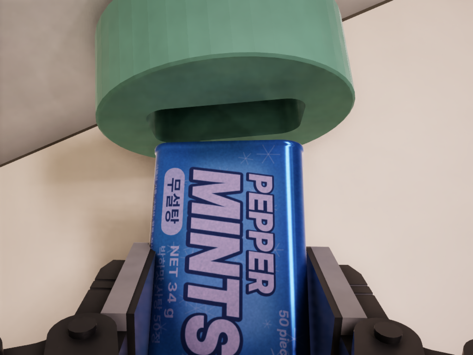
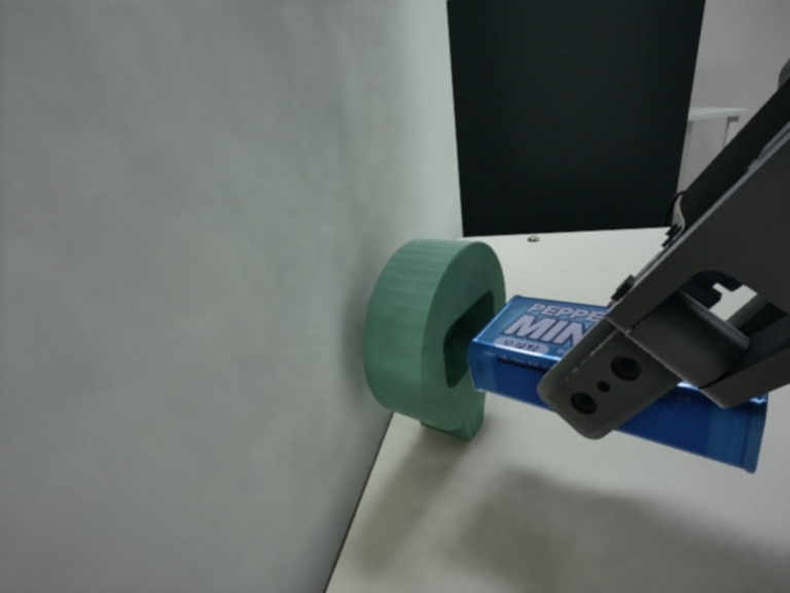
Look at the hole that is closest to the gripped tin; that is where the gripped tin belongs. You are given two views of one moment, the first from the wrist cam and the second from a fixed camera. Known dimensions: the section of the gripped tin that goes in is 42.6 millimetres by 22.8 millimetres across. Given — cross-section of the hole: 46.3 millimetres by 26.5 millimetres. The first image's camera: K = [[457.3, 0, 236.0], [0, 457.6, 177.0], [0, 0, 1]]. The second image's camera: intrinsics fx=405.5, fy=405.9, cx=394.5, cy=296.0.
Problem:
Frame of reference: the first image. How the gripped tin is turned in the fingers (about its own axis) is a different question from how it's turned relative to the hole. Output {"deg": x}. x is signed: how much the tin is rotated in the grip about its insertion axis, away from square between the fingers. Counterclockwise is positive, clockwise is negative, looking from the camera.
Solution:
{"deg": 9}

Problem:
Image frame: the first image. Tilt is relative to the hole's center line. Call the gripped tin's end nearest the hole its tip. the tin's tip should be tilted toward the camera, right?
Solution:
yes

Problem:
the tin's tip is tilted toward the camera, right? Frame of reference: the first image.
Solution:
no

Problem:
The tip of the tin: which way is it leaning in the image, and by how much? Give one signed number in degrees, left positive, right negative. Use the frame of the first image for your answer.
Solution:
-7°

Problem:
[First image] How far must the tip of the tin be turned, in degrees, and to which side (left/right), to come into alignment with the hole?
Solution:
7 degrees, left

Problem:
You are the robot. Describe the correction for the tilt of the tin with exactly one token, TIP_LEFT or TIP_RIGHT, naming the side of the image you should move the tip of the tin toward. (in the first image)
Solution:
TIP_LEFT

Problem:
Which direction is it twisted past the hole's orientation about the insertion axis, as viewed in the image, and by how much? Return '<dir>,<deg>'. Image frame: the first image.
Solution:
counterclockwise,6

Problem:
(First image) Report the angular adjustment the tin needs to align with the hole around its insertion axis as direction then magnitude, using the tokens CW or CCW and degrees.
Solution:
CW 6

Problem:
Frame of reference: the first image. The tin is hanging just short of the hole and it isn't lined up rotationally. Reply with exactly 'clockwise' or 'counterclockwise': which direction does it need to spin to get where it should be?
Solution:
clockwise
